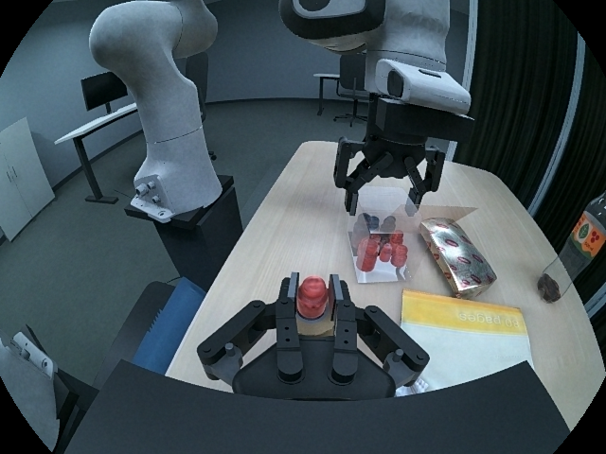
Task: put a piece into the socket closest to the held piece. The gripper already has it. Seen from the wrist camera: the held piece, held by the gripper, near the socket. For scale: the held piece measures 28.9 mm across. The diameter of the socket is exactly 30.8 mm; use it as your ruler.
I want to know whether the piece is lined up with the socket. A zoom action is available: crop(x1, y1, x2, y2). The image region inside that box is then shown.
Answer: crop(250, 250, 360, 360)
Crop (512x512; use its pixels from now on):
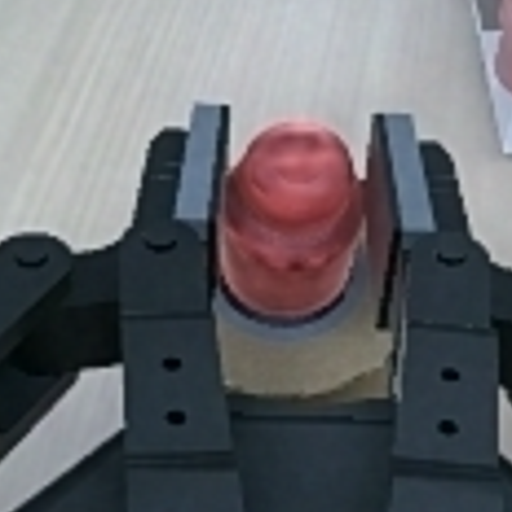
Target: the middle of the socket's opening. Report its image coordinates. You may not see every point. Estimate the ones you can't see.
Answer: (283, 268)
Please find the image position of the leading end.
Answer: (286, 257)
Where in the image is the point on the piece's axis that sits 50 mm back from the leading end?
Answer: (298, 167)
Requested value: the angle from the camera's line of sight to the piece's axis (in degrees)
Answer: 19.5°
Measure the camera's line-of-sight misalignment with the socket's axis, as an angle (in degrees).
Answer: 30.7°
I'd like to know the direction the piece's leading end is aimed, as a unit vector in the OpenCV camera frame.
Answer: [-0.01, 0.62, 0.78]
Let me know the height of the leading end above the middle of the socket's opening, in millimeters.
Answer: 5 mm
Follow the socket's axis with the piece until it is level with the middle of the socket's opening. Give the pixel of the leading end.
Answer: (285, 269)
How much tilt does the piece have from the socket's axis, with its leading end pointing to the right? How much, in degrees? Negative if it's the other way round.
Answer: -1.3
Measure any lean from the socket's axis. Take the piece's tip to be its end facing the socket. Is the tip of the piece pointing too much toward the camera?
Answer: No
